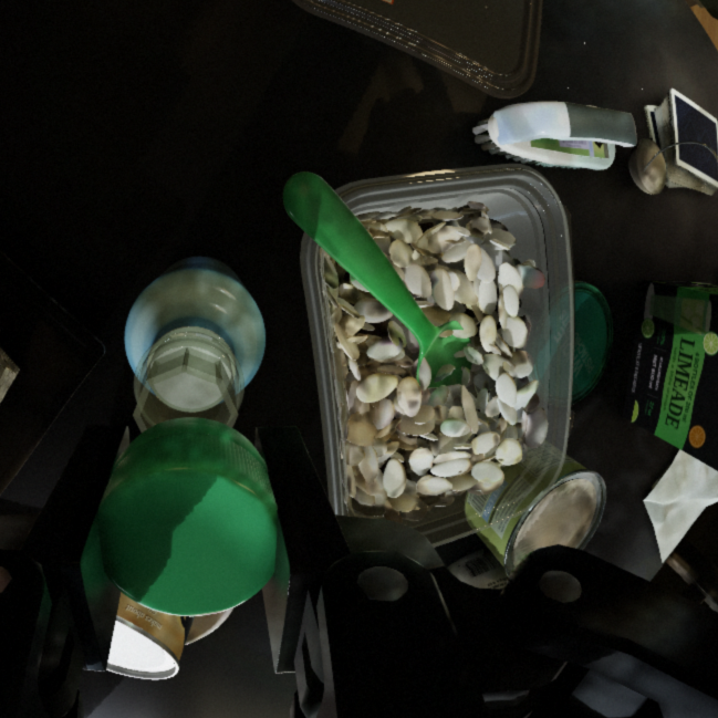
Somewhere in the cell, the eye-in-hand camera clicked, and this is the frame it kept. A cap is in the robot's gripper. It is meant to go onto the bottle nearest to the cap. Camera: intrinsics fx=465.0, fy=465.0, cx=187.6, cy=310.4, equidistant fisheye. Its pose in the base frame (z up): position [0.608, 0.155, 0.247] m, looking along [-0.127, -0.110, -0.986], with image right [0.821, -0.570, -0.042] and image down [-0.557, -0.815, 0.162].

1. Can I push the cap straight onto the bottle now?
No. Swing the cap's rear end 5° further from the camera, pivoting on its leading end. Shift the cap 2.4 mm to the left and 5.1 mm nearer to the camera. Then push it straight on.
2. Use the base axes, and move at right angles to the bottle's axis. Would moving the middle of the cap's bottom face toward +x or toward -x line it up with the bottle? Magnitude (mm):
+x, 1.4 mm
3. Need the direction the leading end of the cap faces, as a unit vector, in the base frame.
[-0.06, -0.06, -1.00]
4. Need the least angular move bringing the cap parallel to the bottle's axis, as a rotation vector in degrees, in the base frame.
[4, -3, 0]
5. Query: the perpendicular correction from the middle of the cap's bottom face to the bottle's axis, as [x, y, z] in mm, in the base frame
[1.4, 5.4, 0.0]
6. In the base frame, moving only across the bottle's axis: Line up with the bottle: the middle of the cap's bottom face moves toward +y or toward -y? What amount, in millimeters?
+y, 5.4 mm
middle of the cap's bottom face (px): (191, 488)
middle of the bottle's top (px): (185, 415)
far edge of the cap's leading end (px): (184, 550)
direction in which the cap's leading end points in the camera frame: [0.03, -0.08, 1.00]
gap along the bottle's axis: 19.1 mm
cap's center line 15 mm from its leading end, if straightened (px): (187, 544)
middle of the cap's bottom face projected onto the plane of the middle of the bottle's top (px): (194, 439)
